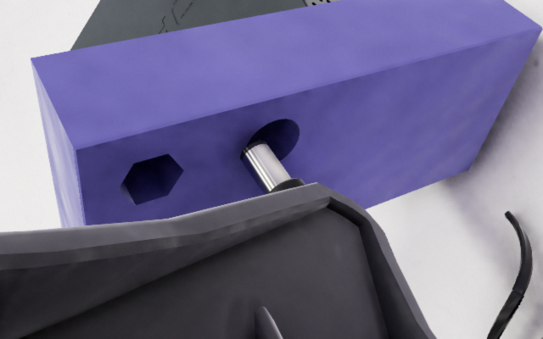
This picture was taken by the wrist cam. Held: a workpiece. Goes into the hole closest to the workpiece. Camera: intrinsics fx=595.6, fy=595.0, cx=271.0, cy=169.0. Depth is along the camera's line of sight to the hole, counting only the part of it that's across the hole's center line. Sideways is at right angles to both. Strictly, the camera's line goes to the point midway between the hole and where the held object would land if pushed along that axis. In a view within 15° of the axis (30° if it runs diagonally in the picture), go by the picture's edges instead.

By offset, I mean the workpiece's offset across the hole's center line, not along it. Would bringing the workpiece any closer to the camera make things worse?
Yes
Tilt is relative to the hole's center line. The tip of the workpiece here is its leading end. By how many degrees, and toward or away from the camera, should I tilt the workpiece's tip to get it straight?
10 degrees, away from the camera.
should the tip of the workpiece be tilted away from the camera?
yes
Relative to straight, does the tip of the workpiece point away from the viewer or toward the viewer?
toward
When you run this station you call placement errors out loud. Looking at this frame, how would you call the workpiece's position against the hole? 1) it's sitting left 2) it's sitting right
1
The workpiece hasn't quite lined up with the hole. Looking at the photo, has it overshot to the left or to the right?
It has overshot to the left.
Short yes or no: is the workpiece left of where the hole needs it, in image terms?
Yes
